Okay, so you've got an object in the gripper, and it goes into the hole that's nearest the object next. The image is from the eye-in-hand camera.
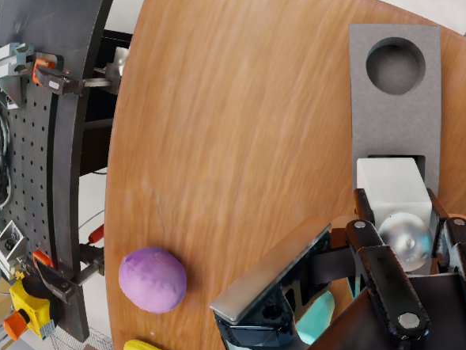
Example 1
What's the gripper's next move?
Tilt the object's rear end 4° to the left and 9° toward the top of the picture, pivoting on its leading end. Move the object 7.7 mm to the right. Then push it straight in.

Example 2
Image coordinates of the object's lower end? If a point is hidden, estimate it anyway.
[384, 183]

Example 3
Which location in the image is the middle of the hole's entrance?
[396, 183]

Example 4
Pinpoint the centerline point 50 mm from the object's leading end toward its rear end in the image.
[398, 224]

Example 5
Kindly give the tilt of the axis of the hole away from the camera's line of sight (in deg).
15°

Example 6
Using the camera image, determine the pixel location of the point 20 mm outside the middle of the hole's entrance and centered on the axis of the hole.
[400, 191]

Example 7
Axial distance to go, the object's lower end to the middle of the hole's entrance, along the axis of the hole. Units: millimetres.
4.3 mm

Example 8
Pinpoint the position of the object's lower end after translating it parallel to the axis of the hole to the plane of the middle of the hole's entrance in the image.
[384, 182]

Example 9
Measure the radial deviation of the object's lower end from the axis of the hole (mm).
7.7 mm
